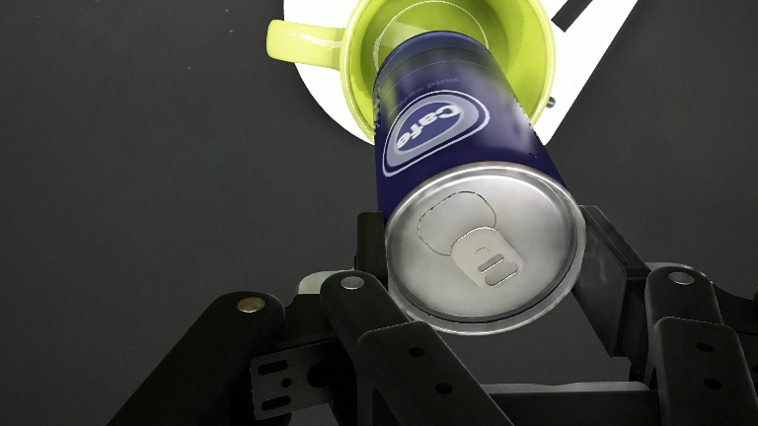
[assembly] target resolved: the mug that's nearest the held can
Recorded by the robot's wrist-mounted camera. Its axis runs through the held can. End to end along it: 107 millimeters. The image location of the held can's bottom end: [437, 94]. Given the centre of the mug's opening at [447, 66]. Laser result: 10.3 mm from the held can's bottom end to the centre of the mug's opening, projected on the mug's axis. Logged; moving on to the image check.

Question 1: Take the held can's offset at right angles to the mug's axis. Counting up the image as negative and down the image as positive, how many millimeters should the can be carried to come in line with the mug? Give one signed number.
-10.2 mm
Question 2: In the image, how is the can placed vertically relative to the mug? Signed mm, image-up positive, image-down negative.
-10.2 mm
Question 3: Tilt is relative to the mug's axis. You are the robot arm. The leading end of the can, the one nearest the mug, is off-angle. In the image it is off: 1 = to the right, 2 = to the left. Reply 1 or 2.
2
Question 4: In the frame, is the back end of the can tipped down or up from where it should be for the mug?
down
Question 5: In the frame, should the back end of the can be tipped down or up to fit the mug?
up
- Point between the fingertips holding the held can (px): [473, 237]
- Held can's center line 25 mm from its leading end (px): [445, 121]
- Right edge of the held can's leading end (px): [502, 93]
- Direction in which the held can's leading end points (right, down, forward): [-0.03, -0.53, 0.85]
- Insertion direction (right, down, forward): [0.02, -0.26, 0.97]
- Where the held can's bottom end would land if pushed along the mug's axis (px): [436, 92]
